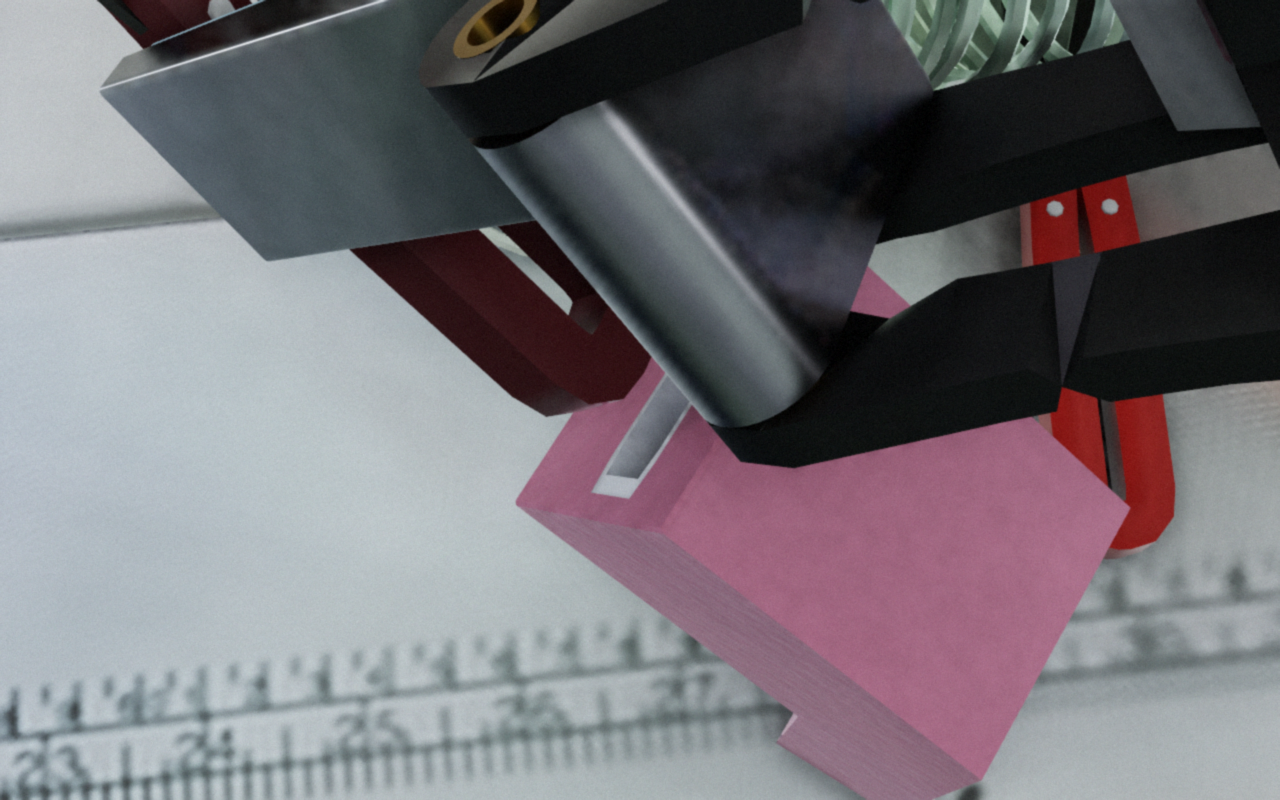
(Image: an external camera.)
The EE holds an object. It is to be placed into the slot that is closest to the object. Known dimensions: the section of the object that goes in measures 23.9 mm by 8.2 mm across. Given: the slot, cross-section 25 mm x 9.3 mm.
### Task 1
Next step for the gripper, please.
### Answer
Tilt the object's rear end 4 deg down in the image and 5 deg farther from the camera, pivoting on its leading end. Roll it 20 deg clockwise, as seen from its rear end. Move the object 1 mm up in the image and 1 mm farther from the camera. Then push it straight in.
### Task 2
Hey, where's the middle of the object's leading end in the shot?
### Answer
x=629, y=363
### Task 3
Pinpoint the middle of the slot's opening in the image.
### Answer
x=678, y=388
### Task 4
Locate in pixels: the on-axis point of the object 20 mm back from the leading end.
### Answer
x=511, y=249
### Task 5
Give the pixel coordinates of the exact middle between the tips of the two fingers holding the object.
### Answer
x=301, y=39
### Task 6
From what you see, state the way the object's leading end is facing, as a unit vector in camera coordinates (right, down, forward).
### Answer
[0.64, 0.61, 0.46]
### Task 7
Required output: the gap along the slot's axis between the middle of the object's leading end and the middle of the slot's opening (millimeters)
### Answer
7 mm
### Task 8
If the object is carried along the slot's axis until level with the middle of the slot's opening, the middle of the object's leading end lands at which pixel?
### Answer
x=672, y=399
